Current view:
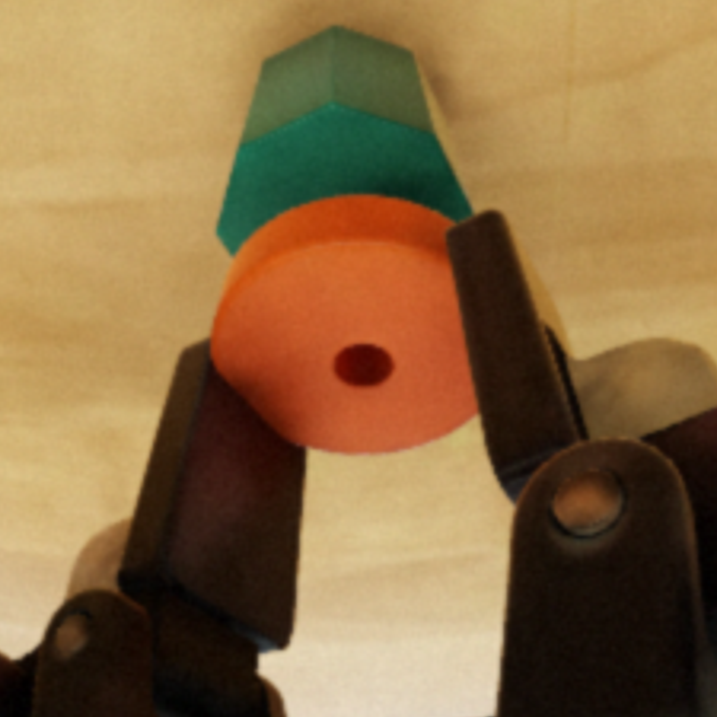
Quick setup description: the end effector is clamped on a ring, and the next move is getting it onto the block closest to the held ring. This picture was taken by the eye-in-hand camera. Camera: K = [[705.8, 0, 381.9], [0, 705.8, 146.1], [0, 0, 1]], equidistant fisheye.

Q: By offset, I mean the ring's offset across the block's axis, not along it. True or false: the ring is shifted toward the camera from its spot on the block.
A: False

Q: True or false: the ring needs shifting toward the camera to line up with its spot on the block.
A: True

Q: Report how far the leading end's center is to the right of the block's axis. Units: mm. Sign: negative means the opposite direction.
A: 2.2

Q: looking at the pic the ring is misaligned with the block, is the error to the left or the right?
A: to the right

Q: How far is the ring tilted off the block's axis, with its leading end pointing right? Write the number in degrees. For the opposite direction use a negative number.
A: 1.9

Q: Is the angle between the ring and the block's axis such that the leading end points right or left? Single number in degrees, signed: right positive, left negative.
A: 1.9

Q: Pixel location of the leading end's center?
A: (361, 312)

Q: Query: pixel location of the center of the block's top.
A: (343, 226)

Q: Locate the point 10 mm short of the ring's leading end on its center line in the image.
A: (361, 364)

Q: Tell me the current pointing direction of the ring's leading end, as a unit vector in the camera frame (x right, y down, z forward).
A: [-0.02, -0.44, 0.90]

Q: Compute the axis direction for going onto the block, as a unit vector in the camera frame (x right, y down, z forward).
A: [-0.05, -0.45, 0.89]

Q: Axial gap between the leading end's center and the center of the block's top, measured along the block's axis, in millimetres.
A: 17.7 mm

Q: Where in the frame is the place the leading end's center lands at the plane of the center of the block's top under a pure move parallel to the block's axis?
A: (358, 237)
